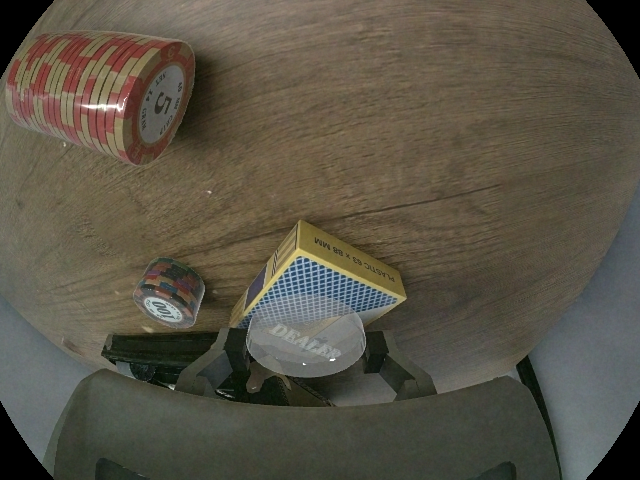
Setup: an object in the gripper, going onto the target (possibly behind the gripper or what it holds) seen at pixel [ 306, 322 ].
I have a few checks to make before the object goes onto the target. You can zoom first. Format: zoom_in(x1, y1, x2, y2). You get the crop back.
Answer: zoom_in(140, 120, 480, 460)
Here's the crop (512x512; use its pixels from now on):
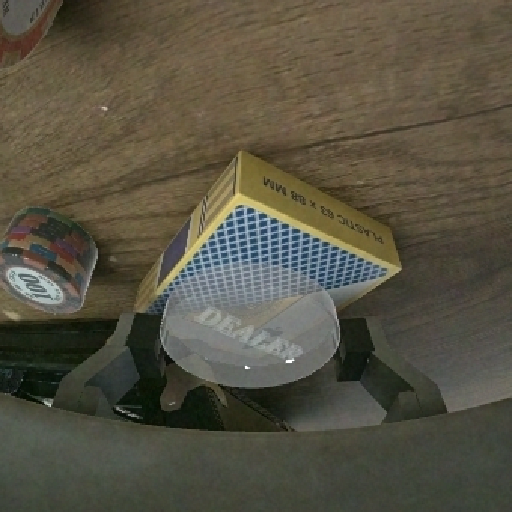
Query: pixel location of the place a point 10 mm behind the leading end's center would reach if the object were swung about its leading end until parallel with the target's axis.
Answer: [249, 349]
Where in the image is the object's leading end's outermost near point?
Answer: [251, 261]
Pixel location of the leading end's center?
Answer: [250, 323]
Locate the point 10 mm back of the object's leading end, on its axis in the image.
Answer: [250, 346]
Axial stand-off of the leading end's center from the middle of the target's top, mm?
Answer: 8 mm
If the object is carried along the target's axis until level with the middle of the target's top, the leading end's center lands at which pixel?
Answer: [250, 303]
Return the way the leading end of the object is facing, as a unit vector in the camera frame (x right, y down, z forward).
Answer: [-0.03, -0.50, 0.86]
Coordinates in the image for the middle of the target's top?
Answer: [251, 304]
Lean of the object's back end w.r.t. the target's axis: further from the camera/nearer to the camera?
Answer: nearer
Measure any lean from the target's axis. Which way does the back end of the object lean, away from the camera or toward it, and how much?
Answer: Toward the camera, 11 degrees.
